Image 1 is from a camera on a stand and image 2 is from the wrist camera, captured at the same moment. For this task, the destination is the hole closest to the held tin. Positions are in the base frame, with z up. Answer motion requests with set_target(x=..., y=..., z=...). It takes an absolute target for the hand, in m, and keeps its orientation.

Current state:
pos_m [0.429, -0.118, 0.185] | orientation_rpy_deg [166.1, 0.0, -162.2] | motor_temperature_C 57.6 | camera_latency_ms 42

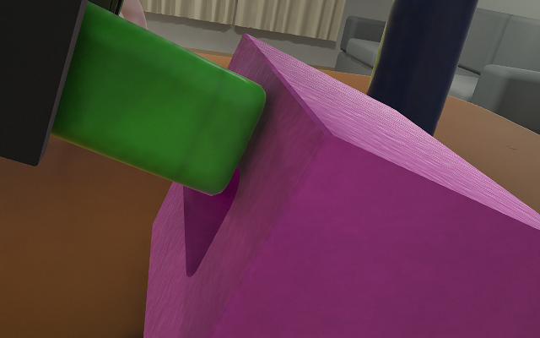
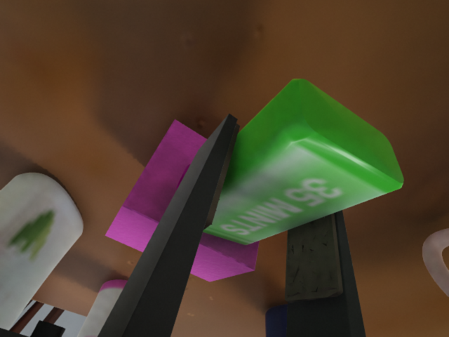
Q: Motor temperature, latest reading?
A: 57.6 C
